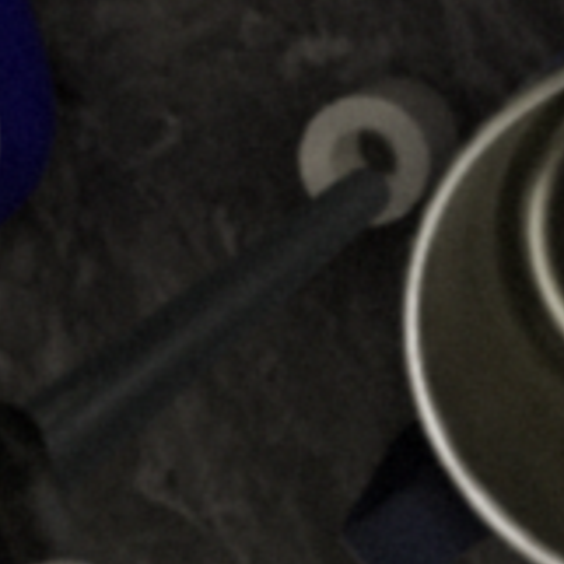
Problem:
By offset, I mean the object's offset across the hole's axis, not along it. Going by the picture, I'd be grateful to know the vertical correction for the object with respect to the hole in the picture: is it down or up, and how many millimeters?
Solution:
Up, 6.0 mm

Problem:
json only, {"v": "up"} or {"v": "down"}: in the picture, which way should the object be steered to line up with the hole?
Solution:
{"v": "up"}
